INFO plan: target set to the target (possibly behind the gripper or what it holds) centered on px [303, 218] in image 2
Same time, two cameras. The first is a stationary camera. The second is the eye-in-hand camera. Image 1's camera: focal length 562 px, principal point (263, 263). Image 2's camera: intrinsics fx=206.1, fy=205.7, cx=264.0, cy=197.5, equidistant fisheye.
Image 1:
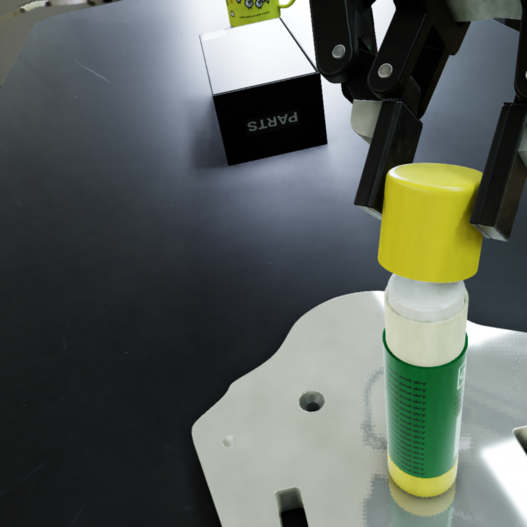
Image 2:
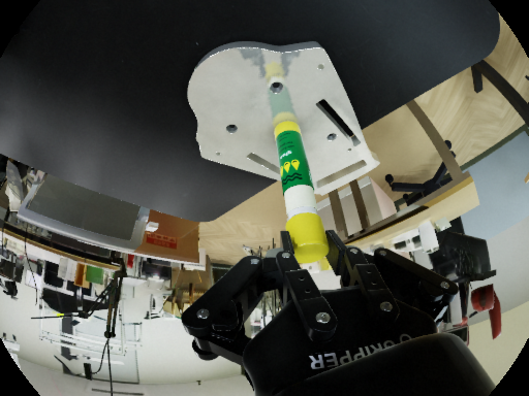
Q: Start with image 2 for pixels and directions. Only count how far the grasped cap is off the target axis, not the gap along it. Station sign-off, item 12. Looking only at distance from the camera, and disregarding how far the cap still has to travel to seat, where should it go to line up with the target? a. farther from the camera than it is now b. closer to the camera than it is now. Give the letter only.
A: a
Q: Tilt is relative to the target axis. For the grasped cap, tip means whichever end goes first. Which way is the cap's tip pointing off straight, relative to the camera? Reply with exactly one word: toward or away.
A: away
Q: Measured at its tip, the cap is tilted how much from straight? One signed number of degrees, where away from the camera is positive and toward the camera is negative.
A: +18°
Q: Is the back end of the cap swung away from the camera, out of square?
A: No
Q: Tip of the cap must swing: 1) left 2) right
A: 2
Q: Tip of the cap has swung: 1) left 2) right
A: 1
